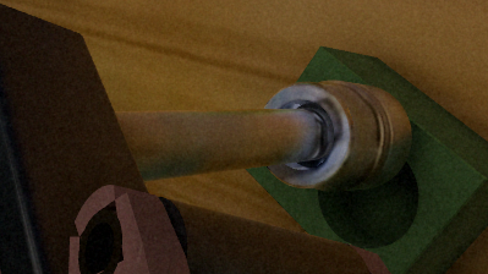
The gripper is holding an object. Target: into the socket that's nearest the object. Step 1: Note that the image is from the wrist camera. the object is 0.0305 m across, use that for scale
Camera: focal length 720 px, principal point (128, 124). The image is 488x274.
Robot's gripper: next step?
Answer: Tilt the object's tail end 3 deg away from the viewer, pivoting on its leading end. Shift the object 17.0 mm toward the bottom of the picture and 1.2 mm away from the viewer. Then guide it straight in.
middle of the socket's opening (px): (365, 194)
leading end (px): (360, 136)
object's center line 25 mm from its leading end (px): (321, 135)
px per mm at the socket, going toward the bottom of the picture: 3.4
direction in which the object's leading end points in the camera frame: [0.67, 0.03, 0.75]
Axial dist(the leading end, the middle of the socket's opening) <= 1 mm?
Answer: no
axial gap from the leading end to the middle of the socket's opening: 3.8 mm
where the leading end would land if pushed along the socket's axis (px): (367, 137)
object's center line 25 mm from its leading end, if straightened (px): (316, 135)
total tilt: 3 deg
